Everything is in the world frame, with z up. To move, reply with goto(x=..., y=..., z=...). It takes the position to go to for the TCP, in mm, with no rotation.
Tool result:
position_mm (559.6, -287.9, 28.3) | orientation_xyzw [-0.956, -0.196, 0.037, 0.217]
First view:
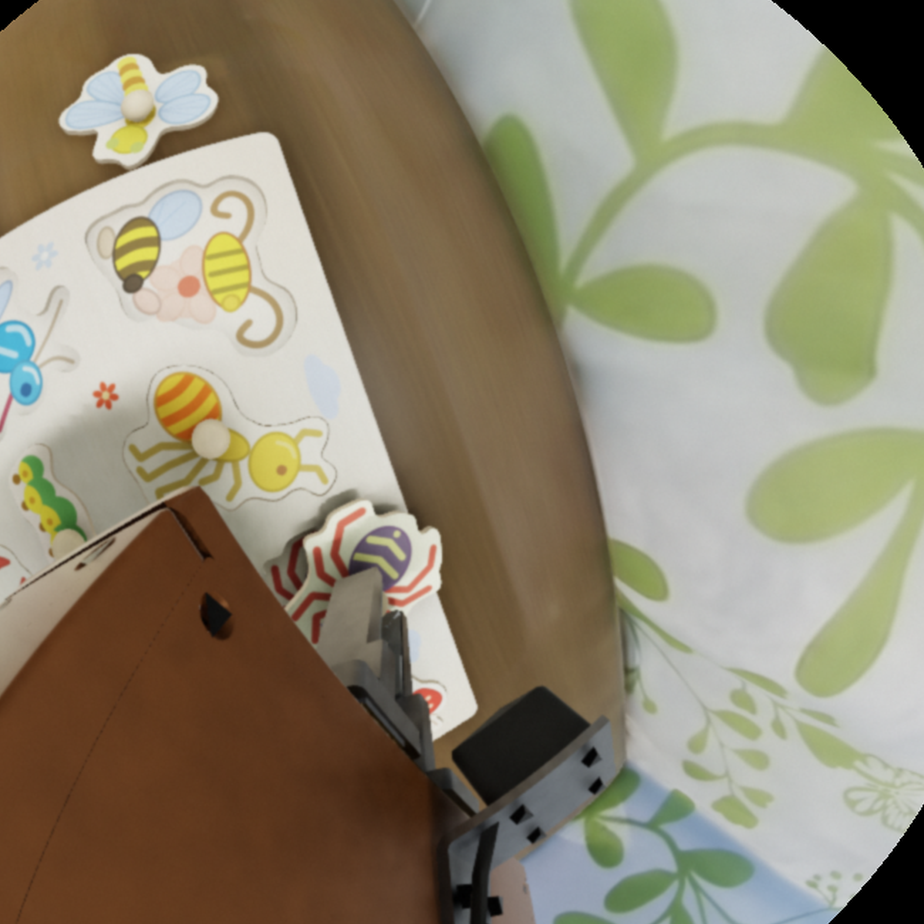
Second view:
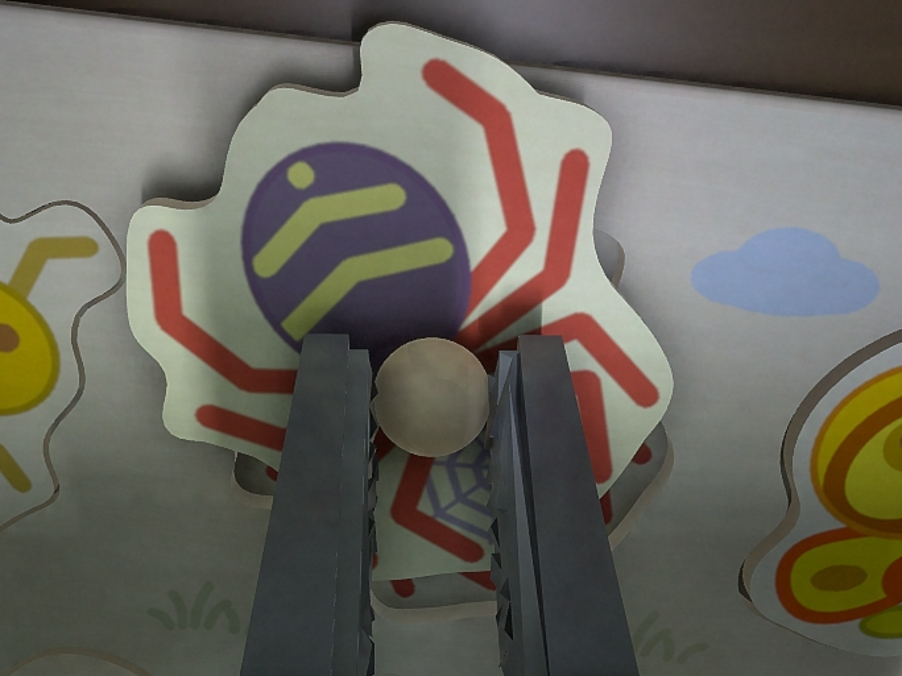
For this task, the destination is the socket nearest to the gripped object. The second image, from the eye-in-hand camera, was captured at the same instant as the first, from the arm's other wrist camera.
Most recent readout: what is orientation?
[-0.956, -0.196, 0.037, 0.217]
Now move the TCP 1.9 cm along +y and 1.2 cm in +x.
goto(x=571.6, y=-268.9, z=28.3)
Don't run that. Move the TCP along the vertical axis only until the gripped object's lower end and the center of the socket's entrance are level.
goto(x=559.6, y=-287.9, z=17.9)
